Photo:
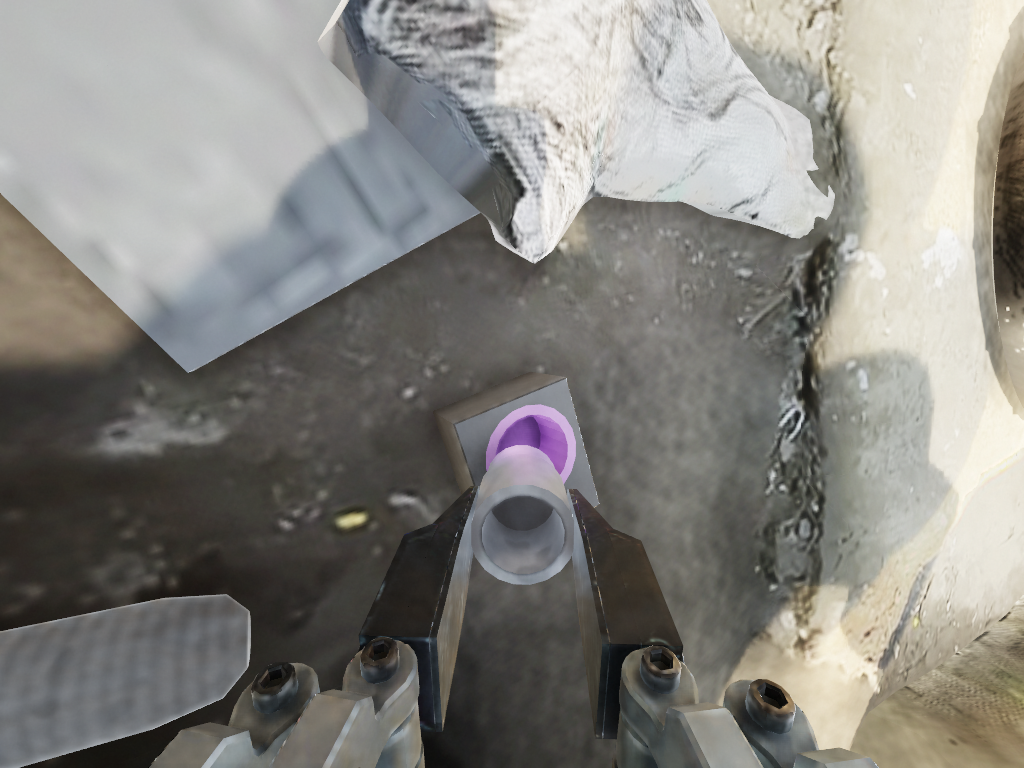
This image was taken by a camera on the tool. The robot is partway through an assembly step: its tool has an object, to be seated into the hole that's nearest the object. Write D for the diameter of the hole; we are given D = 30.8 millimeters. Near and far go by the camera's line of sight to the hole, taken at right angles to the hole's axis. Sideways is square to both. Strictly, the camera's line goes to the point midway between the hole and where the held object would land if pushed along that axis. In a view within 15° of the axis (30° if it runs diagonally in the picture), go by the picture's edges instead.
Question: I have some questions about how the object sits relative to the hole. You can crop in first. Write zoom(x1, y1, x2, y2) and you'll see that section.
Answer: zoom(420, 270, 760, 610)
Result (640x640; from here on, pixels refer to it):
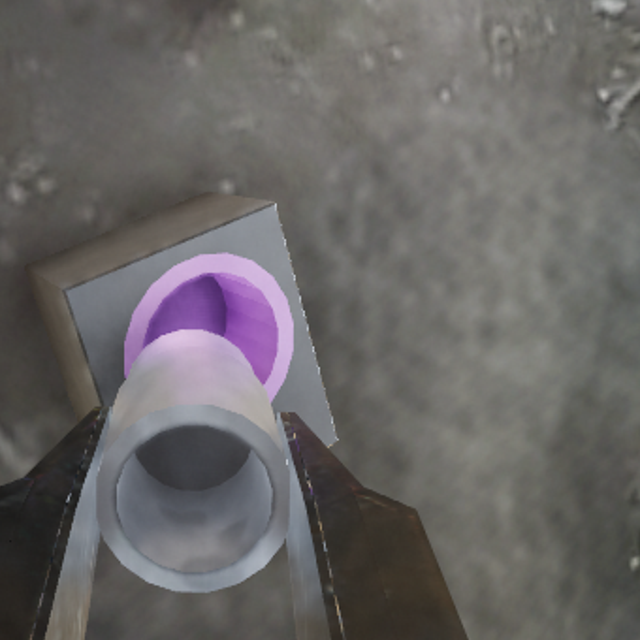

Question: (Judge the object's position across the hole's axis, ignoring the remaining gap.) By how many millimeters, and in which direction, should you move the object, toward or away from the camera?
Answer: 7 mm away from the camera

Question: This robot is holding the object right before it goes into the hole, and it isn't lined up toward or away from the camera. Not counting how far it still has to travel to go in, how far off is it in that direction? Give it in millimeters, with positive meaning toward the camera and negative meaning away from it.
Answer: +7 mm

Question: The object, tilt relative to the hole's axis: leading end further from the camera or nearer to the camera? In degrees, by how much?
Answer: Further, 20 deg

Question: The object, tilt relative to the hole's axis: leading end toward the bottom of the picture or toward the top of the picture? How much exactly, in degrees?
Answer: Up, 16 deg

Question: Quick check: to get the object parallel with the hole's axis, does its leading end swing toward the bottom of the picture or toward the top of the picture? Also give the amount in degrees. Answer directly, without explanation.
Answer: Down, 16 deg
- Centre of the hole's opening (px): (212, 347)
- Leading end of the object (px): (191, 392)
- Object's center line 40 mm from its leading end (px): (194, 499)
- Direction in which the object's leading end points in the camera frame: [0.01, -0.14, 0.99]

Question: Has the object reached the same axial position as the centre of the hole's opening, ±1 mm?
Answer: No
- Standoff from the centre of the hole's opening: 13 mm
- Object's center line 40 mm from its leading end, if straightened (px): (318, 478)
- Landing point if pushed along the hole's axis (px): (162, 373)
